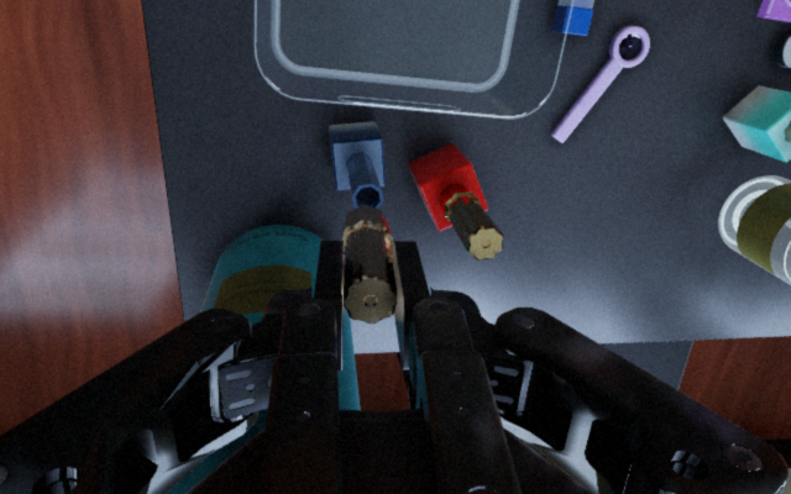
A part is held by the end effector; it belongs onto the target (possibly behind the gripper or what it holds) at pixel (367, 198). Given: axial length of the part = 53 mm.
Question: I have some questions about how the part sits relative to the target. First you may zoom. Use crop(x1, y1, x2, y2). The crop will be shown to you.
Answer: crop(300, 140, 470, 310)
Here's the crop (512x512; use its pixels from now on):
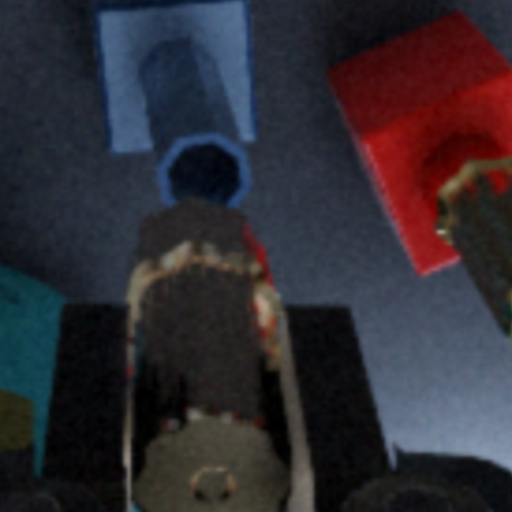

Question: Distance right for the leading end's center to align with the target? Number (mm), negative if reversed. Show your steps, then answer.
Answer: Leading end at (196, 260), target at (204, 177)
Gap along the axis ≈ 28.9 mm
Pushed straight on, it lands at (178, 180)
Its miss has a component of 25.4 px left
Scale that way ≈ 7.3 px/mm
Offset = 25.4 / 7.3 = 3.5 mm
=> 3.5

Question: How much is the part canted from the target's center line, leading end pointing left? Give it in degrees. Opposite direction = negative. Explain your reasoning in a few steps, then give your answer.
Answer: Leading end at (196, 260)
50 mm back along its center line: (211, 468)
If it were straight, that would be at (240, 460)
The difference has a component of 29.6 px left
At about 10.59 px/mm, that's 29.6 / 10.59 = 2.8 mm
Its back end leans asin(2.8 / 50) = 3° that way, so its leading end points right
=> -3

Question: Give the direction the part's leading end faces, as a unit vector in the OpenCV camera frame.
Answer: [-0.08, -0.43, 0.90]
